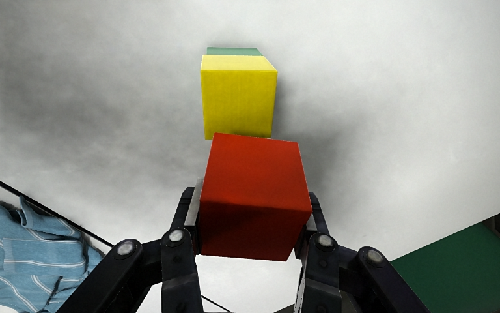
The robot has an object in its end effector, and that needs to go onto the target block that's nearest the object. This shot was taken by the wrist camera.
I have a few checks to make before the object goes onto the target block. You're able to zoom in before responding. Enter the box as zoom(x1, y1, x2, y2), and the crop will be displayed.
zoom(80, 0, 390, 310)
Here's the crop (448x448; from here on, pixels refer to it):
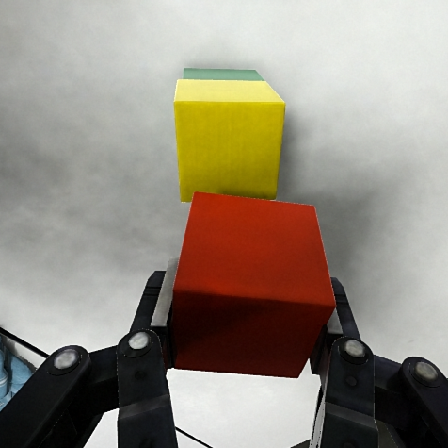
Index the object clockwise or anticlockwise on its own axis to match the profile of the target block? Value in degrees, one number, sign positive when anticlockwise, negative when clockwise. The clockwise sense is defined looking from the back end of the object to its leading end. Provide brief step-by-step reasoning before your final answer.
Across its leading end, its midline runs from (191, 235) to (300, 247)
Matched to the target block, that would run from (191, 238) to (301, 243)
So it's rolled about 5° clockwise
Answer: 5
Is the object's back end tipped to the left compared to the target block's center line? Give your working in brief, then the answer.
Leading end at (247, 241)
30 mm back along its center line: (245, 296)
If it were straight, that would be at (257, 287)
The difference has a component of 13.6 px to the left
At about 2.64 px/mm, that's 13.6 / 2.64 = 5.2 mm
Its back end leans asin(5.2 / 30) = 10° that way, so its leading end points to the right
Answer: yes
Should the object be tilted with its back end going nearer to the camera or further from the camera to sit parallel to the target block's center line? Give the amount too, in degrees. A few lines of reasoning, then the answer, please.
Leading end at (247, 241)
30 mm back along its center line: (245, 296)
If it were straight, that would be at (257, 287)
The difference has a component of 6.3 px further from the camera
At about 1.9 px/mm, that's 6.3 / 1.9 = 3.3 mm
Its back end leans asin(3.3 / 30) = 6° that way, so its leading end points nearer to the camera
Answer: 6° nearer
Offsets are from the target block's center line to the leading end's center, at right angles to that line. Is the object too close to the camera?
No.
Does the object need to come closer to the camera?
Yes.
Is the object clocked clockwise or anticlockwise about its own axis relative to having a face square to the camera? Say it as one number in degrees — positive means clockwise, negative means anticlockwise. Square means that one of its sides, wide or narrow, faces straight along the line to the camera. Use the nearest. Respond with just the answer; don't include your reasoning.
7
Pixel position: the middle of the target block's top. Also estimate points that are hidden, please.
(230, 156)
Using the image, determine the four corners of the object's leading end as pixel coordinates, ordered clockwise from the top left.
(193, 190), (315, 204), (289, 281), (190, 271)
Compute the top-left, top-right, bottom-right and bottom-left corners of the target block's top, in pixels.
(173, 101), (287, 102), (276, 200), (180, 203)
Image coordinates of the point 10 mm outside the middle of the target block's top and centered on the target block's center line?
(232, 164)
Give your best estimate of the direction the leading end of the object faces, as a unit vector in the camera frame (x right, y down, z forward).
[0.02, -0.66, 0.75]
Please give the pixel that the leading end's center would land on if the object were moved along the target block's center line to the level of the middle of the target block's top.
(239, 207)
